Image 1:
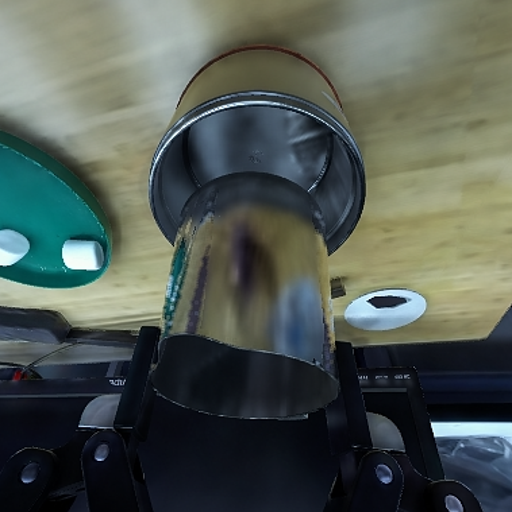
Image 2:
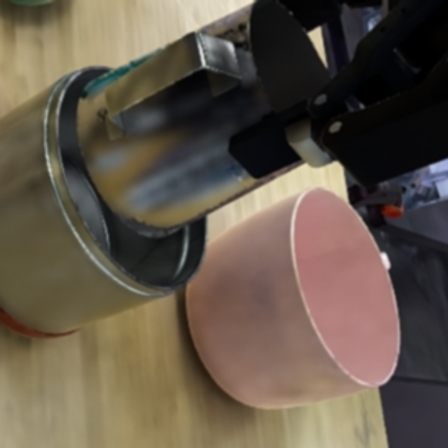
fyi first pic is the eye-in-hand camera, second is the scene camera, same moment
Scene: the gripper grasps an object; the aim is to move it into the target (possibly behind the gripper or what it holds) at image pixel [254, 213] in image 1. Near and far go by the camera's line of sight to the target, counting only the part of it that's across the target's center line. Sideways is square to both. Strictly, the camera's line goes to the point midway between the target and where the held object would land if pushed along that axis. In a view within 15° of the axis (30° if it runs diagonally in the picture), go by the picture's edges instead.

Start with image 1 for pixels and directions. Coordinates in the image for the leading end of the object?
[250, 235]
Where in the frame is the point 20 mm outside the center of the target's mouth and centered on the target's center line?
[253, 239]
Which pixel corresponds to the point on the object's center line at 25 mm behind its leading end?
[248, 269]
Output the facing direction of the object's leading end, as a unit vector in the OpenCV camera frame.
[0.07, -0.75, 0.65]
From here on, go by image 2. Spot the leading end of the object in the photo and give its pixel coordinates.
[132, 157]
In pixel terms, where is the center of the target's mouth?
[137, 177]
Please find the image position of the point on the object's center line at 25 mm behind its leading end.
[175, 135]
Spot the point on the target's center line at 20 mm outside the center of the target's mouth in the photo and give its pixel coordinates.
[171, 160]
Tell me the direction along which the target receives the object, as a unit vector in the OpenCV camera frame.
[-0.70, 0.24, 0.67]
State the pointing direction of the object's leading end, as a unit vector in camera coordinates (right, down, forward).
[-0.71, 0.24, 0.66]
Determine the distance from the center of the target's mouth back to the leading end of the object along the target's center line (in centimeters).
0.57
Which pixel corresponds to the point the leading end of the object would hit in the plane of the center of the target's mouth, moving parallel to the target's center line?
[123, 162]
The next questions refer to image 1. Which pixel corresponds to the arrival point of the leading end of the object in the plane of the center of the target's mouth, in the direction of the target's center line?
[250, 228]
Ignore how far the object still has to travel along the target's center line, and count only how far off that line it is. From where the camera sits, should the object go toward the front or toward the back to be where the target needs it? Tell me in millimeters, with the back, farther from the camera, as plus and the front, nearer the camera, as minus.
-10.9 mm
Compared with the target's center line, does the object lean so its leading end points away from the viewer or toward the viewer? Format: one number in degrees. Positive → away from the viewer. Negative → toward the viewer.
1
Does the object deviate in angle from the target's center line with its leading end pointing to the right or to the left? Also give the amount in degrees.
0°
